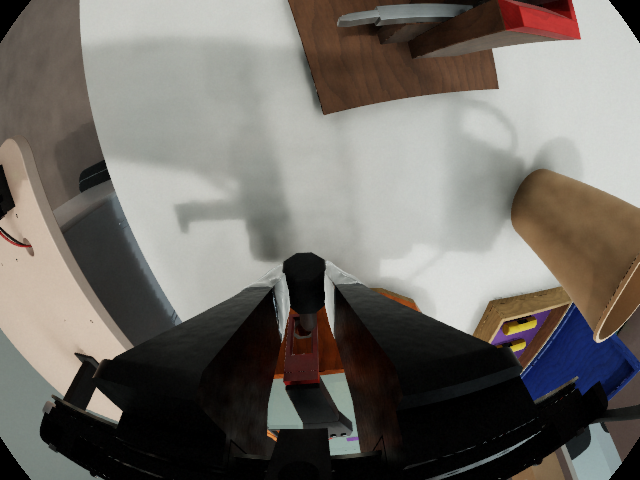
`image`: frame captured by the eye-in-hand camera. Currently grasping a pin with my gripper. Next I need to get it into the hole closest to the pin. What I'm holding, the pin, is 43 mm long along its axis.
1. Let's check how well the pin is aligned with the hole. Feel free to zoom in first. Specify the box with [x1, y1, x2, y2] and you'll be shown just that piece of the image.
[220, 250, 340, 370]
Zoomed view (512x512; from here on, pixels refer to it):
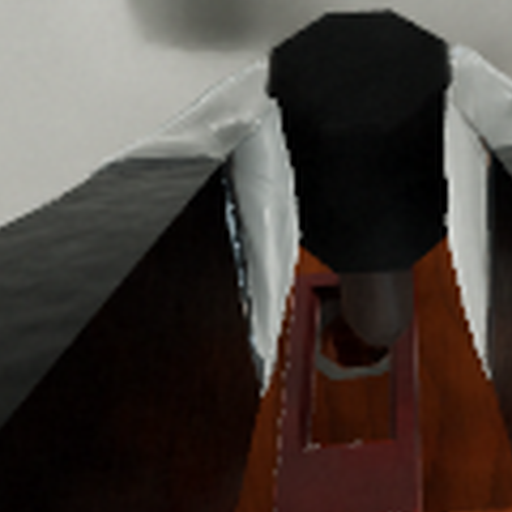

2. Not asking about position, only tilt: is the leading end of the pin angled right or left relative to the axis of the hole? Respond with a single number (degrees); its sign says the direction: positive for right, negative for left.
-7

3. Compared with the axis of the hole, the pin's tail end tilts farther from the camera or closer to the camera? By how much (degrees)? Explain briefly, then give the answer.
If it were straight, the pin would be seen about 43° from end-on
It's seen about 35° from end-on
Its tail end leans 43 - 35 = 8° closer to the camera, so its leading end points farther from the camera
Answer: closer, 8 degrees
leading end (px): (381,330)
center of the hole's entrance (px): (350,359)
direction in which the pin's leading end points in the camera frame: [0.02, 0.81, 0.59]
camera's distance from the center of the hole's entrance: 13.6 cm
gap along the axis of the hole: 4.0 mm
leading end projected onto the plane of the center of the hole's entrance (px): (388,351)
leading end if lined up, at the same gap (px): (342,339)
